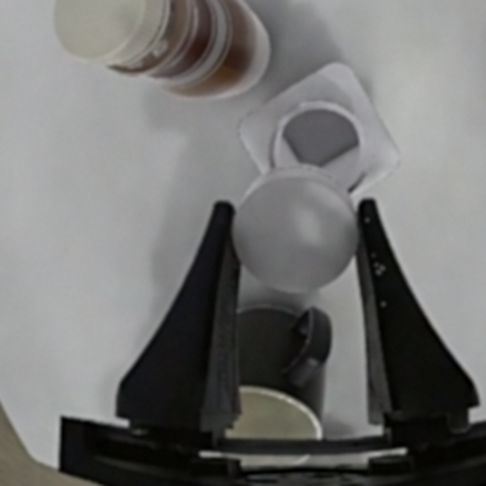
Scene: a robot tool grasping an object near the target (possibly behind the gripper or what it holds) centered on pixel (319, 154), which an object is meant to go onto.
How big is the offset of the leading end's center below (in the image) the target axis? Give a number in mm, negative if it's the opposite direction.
23.0
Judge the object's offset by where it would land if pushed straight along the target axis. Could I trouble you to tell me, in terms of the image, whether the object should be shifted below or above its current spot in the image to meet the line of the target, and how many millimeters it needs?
Above, 23.0 mm
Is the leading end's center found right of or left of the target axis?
Left
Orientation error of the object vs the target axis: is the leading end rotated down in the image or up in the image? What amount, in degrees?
Up, 1°
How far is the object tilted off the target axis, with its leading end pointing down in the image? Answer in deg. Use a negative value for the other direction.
-1
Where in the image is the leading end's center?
(297, 220)
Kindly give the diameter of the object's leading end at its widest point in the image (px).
115 px
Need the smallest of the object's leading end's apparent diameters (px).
107 px
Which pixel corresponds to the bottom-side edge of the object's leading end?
(299, 272)
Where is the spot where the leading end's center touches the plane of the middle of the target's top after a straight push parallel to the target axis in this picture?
(298, 216)
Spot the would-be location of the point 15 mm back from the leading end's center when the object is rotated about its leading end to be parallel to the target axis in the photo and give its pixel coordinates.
(295, 235)
